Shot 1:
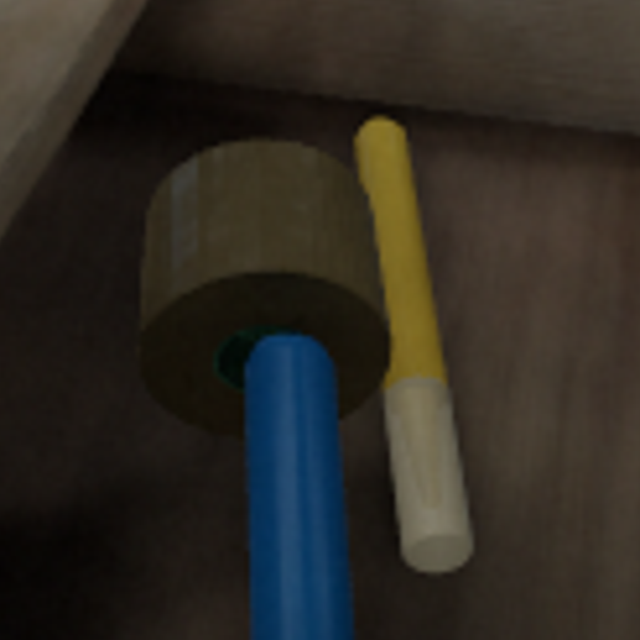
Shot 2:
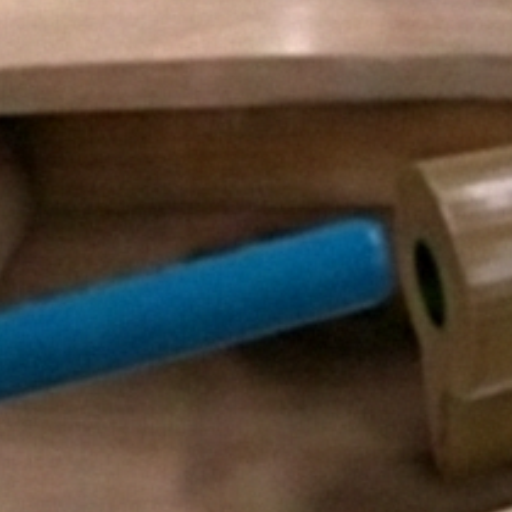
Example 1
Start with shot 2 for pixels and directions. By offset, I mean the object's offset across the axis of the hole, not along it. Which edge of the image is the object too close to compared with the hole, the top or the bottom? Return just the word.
top

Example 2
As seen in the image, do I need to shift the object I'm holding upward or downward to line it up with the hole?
downward

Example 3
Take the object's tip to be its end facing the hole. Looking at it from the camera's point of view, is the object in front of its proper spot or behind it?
front

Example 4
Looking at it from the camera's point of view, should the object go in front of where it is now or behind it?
behind

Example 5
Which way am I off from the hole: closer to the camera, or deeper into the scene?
Closer to the camera.

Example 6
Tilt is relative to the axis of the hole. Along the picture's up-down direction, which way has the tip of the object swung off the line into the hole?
Upward

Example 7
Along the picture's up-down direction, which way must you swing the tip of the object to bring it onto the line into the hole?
Downward

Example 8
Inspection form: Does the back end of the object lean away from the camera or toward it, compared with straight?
The back end leans 4° away from the camera.
